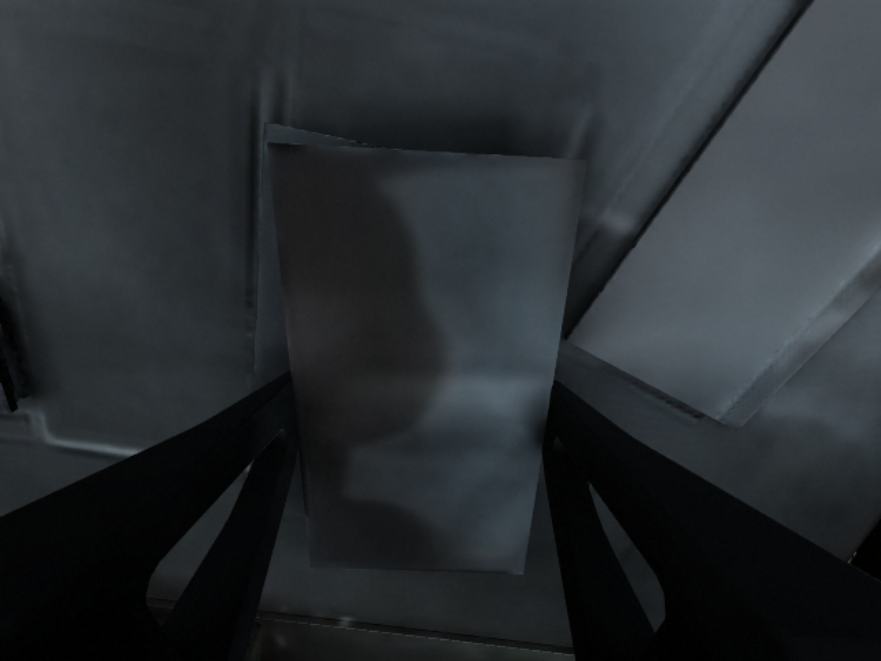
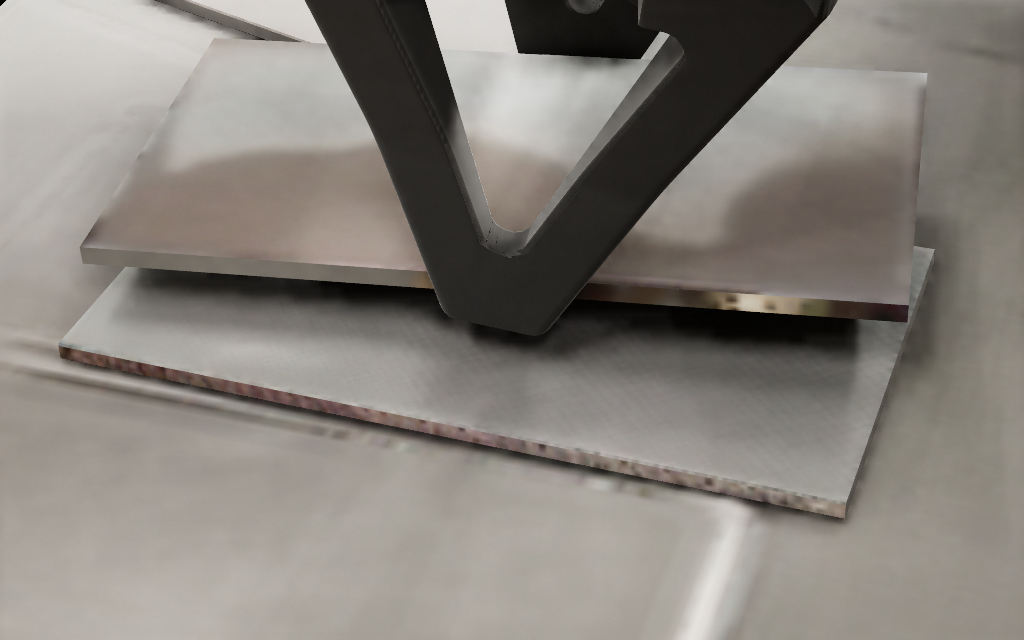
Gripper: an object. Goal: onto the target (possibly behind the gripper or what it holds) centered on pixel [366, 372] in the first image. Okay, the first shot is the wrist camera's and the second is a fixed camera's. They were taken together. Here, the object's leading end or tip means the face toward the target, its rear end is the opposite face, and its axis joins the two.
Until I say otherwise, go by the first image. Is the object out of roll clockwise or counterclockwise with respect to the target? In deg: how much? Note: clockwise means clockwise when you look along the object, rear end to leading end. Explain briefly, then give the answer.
Across its leading end, its midline runs from [296, 394] to [547, 402]
Matched to the target, that would run from [296, 376] to [543, 419]
So it's rolled about 9° counterclockwise
=> 9° counterclockwise
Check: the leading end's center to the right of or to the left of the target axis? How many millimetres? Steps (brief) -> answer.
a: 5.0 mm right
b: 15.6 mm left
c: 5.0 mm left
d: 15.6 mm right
Leading end at [422, 398], target at [366, 372]
Gap along the axis ≈ 11.3 mm
Pushed straight on, it lands at [424, 375]
Its miss has a component of 57.4 px right
Scale that way ≈ 3.68 px/mm
Offset = 57.4 / 3.68 = 15.6 mm
=> d
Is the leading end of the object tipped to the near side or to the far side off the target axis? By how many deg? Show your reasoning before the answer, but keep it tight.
If it were straight, the object would be seen about 33° from end-on
It's seen about 32° from end-on
Its rear end leans 33 - 32 = 1° to the near side, so its leading end points to the far side
=> 1° to the far side
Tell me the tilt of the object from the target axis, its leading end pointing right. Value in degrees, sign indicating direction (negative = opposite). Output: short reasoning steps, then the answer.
Leading end at [422, 398]
10 mm back along its center line: [421, 421]
If it were straight, that would be at [421, 422]
The difference has a component of 0.1 px right
At about 4.34 px/mm, that's 0.1 / 4.34 = 0.0 mm
Its rear end leans asin(0.0 / 10) = 0° that way
=> 0
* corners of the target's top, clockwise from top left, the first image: [261, 119], [534, 179], [435, 539], [246, 510]
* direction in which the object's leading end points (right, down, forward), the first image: [0.00, -0.40, 0.92]
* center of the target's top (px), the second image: [505, 295]
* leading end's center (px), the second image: [524, 172]
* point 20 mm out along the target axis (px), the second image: [500, 178]
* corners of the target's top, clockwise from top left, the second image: [241, 132], [938, 247], [848, 506], [54, 345]
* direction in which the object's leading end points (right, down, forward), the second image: [0.04, 0.81, 0.58]
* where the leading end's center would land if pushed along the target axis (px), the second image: [526, 235]
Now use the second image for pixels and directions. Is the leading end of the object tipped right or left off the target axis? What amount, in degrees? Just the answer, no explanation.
1° right
